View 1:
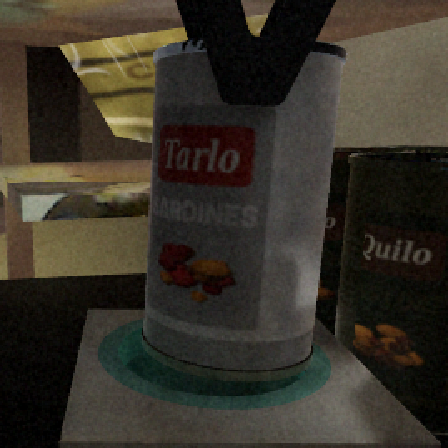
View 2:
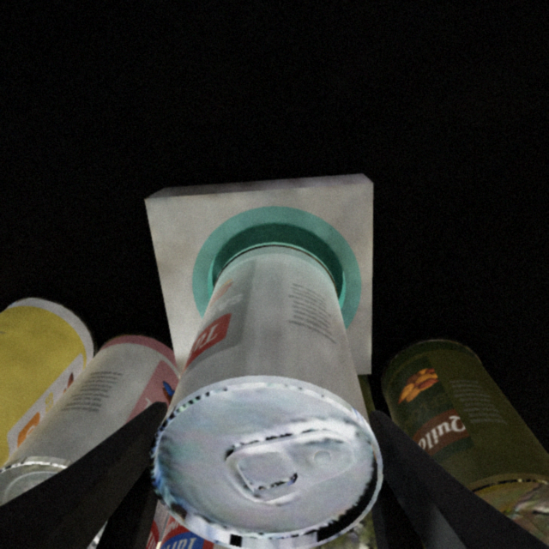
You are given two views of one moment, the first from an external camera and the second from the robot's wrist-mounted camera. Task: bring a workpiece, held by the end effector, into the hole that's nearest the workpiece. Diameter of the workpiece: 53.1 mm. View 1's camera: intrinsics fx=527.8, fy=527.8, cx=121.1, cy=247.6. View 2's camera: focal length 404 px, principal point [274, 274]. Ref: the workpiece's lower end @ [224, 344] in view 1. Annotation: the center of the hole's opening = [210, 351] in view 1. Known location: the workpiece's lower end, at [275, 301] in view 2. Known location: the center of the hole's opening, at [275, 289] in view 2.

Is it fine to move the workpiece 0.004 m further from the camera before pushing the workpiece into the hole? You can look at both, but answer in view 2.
Not yet. That move goes the wrong way. Move the workpiece 0.004 m nearer to the camera. Then slide it straight in.

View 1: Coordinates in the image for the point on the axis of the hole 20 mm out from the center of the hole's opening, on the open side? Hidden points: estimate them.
[212, 291]

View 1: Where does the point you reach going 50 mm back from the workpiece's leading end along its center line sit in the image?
[236, 187]

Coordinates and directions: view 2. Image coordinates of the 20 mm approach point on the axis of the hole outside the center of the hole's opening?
[273, 310]

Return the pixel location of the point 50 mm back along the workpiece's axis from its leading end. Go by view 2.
[270, 374]

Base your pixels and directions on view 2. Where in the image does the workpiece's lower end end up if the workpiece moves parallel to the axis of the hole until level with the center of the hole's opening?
[275, 298]

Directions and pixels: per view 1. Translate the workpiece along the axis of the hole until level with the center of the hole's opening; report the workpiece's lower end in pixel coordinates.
[224, 351]

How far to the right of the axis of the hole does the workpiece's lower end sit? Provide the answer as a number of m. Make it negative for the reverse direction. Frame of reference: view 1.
+0.004

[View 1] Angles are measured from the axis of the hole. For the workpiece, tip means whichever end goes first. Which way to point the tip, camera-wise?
Away from the camera.
